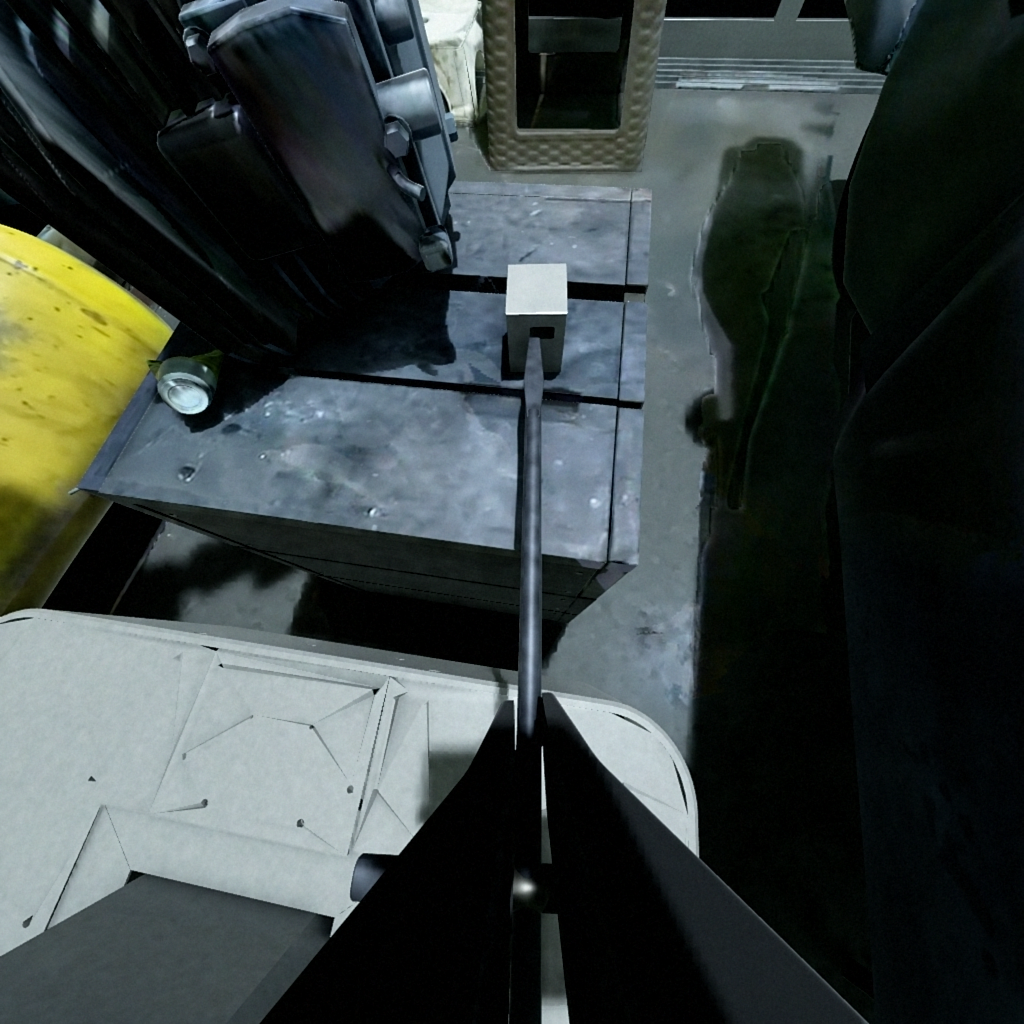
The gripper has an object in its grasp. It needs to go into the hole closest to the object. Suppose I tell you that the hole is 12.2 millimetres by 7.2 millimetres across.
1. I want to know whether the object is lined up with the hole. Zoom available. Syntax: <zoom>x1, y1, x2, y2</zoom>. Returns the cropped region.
<zoom>490, 300, 590, 400</zoom>
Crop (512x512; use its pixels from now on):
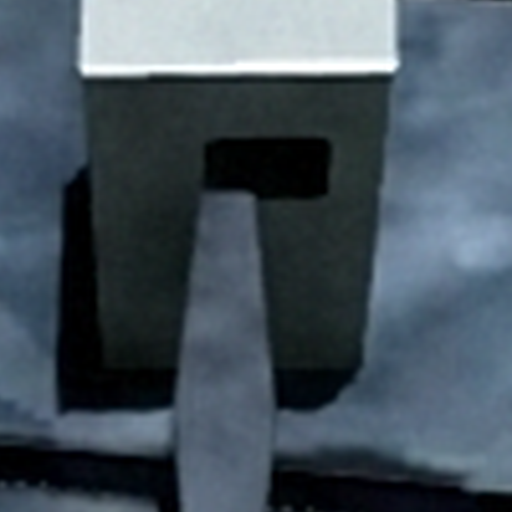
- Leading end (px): [226, 195]
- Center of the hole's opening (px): [265, 168]
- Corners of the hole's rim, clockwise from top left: [201, 138], [332, 136], [328, 198], [201, 199]
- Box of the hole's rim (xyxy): [201, 136, 332, 199]
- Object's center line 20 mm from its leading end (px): [224, 343]
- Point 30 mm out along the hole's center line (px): [263, 424]
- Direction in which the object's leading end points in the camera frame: [0.04, -0.88, 0.46]
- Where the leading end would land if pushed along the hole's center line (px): [227, 169]
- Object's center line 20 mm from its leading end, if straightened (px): [223, 363]
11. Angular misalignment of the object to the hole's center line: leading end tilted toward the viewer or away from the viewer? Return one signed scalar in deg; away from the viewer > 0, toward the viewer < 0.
7
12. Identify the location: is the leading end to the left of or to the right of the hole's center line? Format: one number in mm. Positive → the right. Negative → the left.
-3.7
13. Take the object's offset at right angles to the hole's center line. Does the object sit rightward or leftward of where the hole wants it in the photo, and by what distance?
Leftward, 3.7 mm
